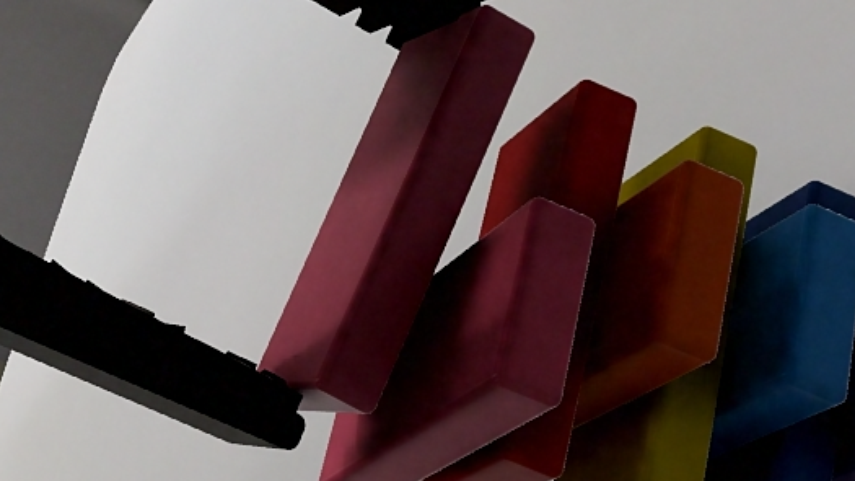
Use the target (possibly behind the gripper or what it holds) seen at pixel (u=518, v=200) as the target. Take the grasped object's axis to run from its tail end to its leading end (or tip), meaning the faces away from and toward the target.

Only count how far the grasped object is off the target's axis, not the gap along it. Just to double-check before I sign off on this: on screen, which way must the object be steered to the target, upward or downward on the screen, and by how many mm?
Upward, 6.7 mm
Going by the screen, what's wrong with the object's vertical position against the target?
It's low
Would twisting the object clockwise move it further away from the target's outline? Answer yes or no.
Yes
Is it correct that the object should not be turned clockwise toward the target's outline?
Yes
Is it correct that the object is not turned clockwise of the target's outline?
No
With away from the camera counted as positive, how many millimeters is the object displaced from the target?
-2.8 mm
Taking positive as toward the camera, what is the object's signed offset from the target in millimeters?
+2.8 mm
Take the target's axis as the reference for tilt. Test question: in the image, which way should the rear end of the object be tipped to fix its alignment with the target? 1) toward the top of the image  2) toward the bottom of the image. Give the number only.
2
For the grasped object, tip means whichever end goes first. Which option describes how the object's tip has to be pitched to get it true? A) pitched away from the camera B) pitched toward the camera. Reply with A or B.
B
